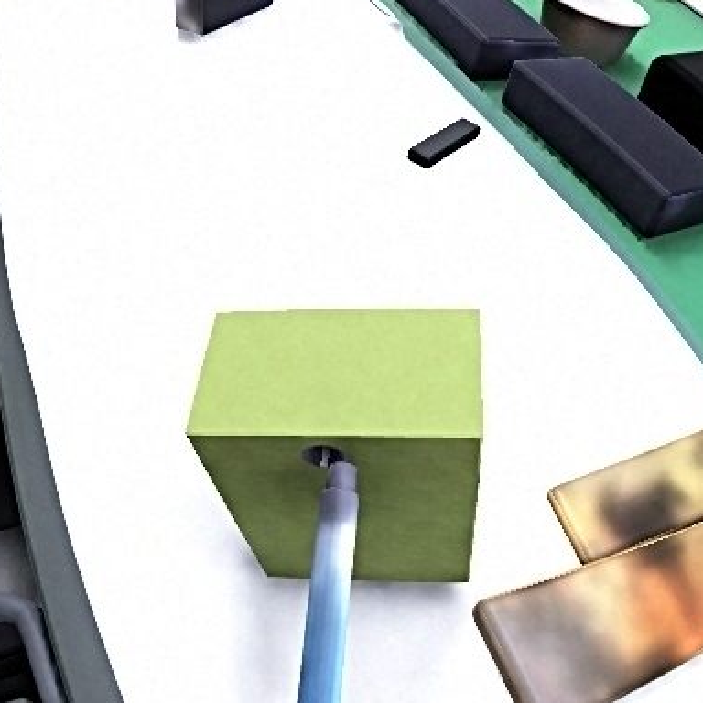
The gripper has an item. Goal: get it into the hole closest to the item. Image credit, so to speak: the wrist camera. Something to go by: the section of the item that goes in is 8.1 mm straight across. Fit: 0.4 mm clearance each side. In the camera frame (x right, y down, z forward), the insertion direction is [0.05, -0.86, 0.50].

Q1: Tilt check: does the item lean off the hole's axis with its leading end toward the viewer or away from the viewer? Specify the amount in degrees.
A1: 3.7° toward
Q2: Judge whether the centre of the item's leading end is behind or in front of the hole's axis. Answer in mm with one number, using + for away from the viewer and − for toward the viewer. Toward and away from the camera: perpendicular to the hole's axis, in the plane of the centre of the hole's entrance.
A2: -1.8
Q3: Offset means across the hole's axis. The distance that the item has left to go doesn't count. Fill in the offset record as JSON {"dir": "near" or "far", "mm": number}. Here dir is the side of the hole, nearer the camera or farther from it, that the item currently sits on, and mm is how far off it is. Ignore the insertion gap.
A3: {"dir": "near", "mm": 1.8}
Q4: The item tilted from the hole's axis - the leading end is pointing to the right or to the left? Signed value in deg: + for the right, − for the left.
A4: +0.5
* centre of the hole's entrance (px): [324, 457]
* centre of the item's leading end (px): [342, 467]
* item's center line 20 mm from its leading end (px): [333, 556]
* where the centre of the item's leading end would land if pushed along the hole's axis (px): [344, 455]
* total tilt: 3.8°
